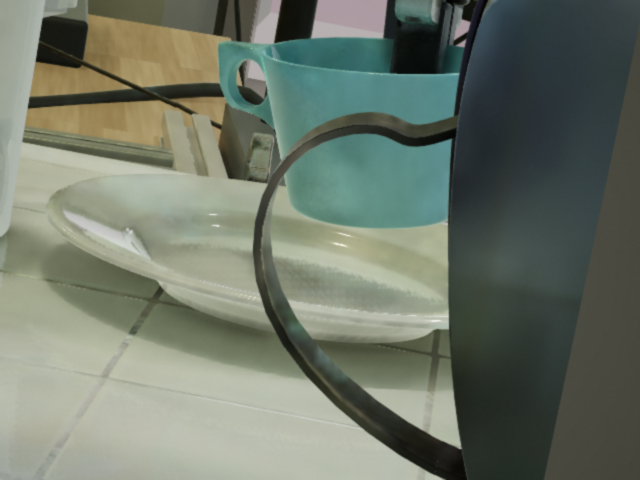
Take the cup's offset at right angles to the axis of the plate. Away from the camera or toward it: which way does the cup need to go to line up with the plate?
toward

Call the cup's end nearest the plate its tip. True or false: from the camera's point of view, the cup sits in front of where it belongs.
False

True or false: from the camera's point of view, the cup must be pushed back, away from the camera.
False

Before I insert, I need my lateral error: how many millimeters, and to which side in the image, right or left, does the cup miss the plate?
23 mm, right

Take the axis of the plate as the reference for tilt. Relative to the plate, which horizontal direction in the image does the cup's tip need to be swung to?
Left

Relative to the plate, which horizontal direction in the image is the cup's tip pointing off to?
Right
